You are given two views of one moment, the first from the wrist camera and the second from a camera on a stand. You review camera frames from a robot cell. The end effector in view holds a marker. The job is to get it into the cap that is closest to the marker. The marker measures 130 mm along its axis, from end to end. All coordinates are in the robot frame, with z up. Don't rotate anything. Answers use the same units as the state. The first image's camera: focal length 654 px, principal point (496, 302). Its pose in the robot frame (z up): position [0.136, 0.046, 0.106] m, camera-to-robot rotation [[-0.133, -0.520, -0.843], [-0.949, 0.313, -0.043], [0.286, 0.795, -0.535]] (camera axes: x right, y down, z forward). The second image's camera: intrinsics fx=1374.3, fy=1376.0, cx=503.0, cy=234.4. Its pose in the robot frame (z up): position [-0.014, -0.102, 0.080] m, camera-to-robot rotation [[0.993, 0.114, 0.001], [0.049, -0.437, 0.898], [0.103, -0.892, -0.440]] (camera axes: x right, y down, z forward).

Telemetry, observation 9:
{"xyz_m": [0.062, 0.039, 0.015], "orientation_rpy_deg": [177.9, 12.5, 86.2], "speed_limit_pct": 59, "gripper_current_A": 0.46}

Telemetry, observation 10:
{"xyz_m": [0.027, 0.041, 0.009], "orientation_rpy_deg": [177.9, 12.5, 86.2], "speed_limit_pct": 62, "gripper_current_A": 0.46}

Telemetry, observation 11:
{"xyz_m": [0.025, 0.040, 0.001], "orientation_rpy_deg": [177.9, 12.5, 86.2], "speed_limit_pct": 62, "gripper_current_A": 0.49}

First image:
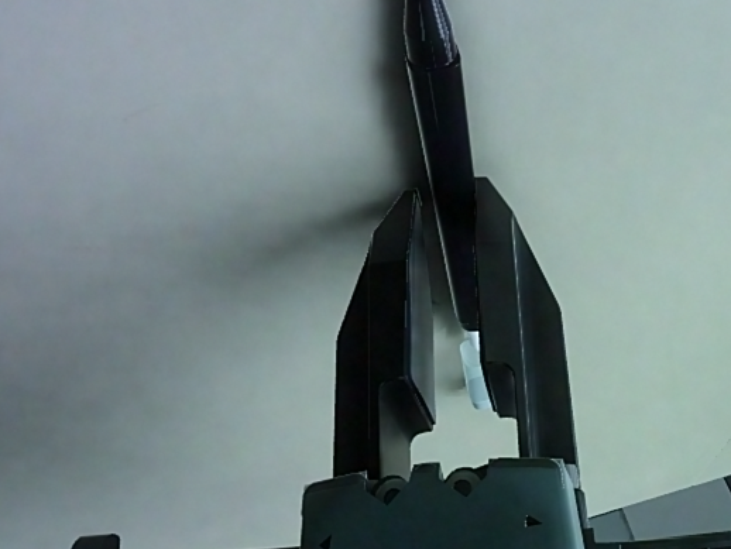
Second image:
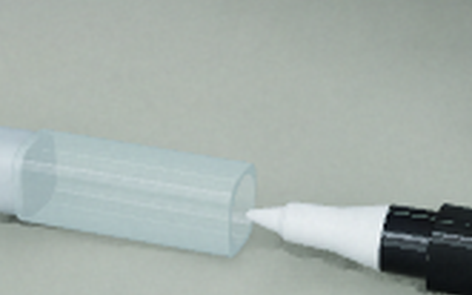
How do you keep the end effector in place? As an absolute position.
[0.025, 0.040, 0.001]
